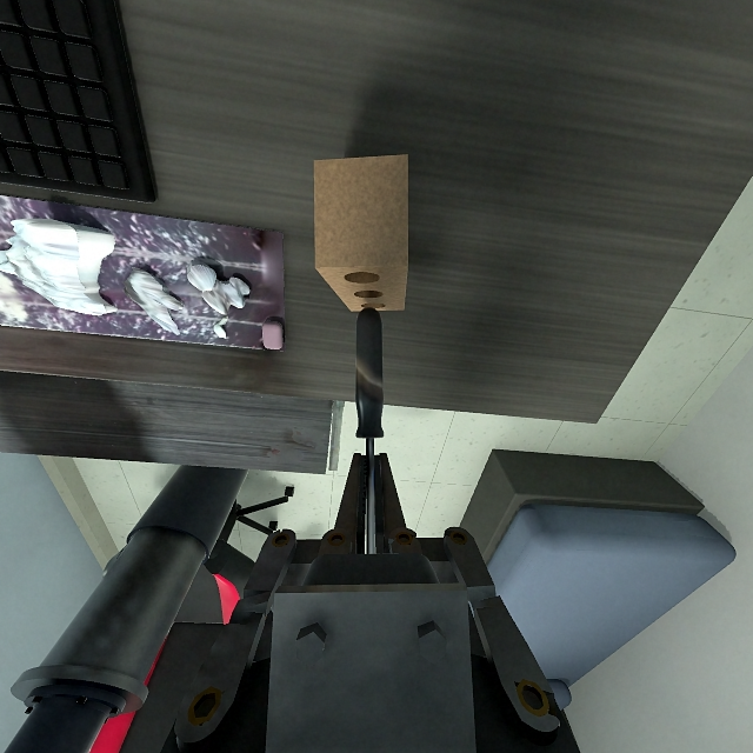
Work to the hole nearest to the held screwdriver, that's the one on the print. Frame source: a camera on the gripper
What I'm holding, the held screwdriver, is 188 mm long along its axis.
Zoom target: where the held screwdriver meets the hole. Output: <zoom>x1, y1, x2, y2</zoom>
<zoom>310, 280, 440, 410</zoom>
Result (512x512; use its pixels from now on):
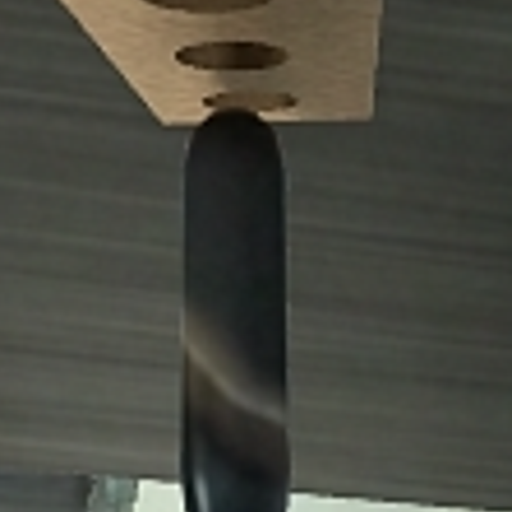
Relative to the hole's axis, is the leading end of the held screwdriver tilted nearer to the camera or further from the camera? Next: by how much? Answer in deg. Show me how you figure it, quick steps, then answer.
If it were straight, the held screwdriver would be seen about 78° from end-on
It's seen about 63° from end-on
Its tail end leans 78 - 63 = 15° nearer to the camera, so its leading end points further from the camera
Answer: further, 15°
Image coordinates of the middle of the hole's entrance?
(232, 56)
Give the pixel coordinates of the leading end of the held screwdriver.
(233, 114)
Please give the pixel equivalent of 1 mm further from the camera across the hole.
1.5
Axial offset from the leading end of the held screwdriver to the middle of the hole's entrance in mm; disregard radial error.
8.5 mm
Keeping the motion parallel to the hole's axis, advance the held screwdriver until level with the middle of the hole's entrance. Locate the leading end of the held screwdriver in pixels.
(233, 65)
